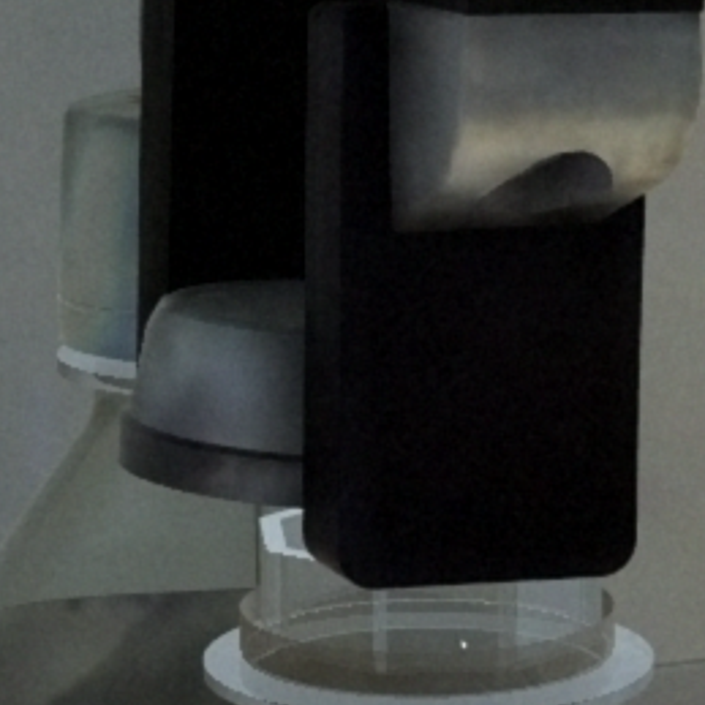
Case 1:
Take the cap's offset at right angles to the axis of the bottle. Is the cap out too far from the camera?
Yes

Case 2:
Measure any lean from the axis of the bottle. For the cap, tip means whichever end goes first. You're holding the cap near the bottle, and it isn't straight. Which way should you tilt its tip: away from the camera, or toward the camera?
away

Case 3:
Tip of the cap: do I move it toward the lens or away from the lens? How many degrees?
Away from the lens, 2°

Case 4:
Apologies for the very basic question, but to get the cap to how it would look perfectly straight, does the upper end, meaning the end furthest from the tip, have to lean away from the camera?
No

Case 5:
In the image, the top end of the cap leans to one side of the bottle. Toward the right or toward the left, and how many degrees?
Toward the right, 4°

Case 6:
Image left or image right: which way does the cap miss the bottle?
Image left
